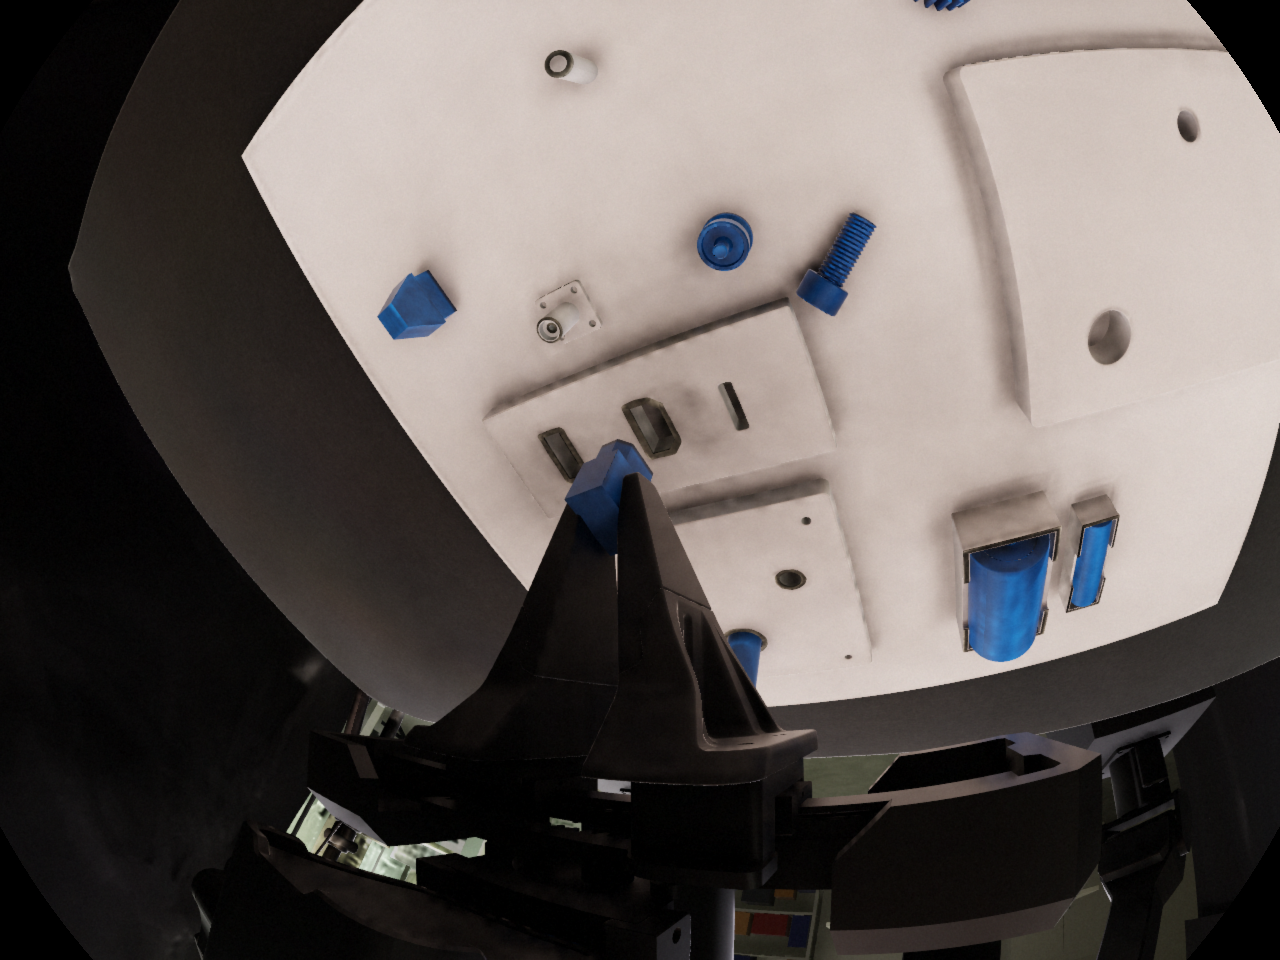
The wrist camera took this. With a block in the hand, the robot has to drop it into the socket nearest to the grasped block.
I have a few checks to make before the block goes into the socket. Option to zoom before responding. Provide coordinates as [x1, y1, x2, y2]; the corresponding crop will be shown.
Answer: [490, 340, 730, 580]
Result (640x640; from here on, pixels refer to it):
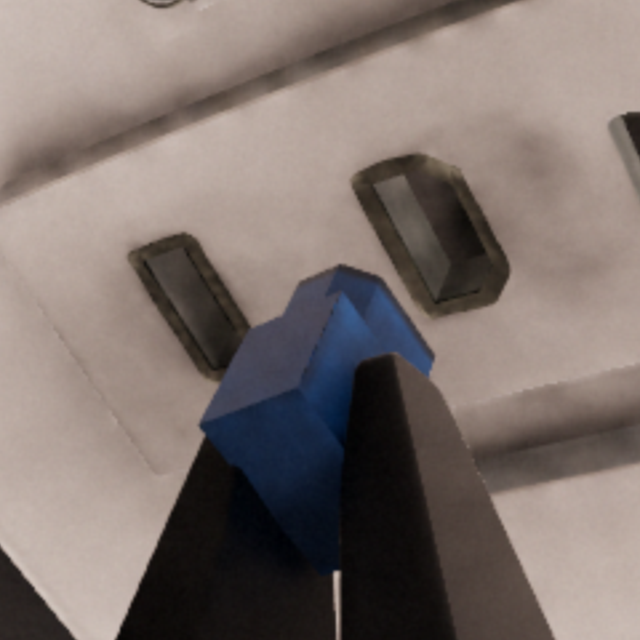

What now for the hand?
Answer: Move the block 2.2 mm to the right and 1.8 mm away from the viewer. Then slide it straight in.
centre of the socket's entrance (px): (437, 235)
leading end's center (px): (375, 329)
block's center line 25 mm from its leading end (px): (310, 484)
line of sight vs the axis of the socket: 34.3°
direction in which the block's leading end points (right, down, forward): [0.23, -0.60, 0.76]
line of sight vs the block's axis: 39.0°
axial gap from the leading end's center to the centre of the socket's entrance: 23.9 mm
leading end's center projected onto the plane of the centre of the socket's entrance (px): (426, 217)
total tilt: 0.8°
